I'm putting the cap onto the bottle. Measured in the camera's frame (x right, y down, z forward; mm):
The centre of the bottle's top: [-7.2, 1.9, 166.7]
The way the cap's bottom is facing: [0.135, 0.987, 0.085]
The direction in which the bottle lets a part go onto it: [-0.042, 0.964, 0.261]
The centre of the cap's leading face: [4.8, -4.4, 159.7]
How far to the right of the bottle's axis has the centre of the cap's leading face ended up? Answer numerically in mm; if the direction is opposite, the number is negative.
11.7
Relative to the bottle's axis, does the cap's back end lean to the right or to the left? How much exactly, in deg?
10° left
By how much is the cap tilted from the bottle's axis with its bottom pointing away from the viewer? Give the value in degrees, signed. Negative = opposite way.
-10
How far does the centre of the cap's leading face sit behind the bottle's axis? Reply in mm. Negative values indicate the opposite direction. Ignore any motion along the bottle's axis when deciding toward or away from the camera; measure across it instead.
-5.0
